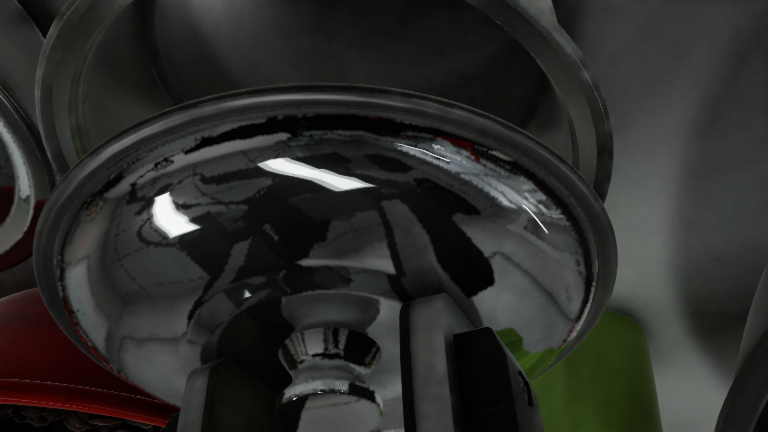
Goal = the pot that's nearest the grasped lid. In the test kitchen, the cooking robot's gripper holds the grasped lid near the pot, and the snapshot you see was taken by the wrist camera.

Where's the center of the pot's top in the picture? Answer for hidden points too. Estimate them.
[322, 178]

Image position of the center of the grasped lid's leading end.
[331, 294]

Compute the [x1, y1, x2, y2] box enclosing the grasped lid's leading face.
[37, 79, 613, 418]

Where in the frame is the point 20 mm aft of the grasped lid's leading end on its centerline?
[329, 401]

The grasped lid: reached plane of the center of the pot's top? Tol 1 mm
No

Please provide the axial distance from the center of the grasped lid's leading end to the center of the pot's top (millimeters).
20 mm

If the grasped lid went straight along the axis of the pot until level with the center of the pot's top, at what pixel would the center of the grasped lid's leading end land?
[345, 204]

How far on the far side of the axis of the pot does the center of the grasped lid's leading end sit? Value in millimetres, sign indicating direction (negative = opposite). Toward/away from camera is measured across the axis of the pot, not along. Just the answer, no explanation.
6

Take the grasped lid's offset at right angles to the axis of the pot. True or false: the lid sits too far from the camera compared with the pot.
True

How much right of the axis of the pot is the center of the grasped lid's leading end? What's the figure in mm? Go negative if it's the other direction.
5
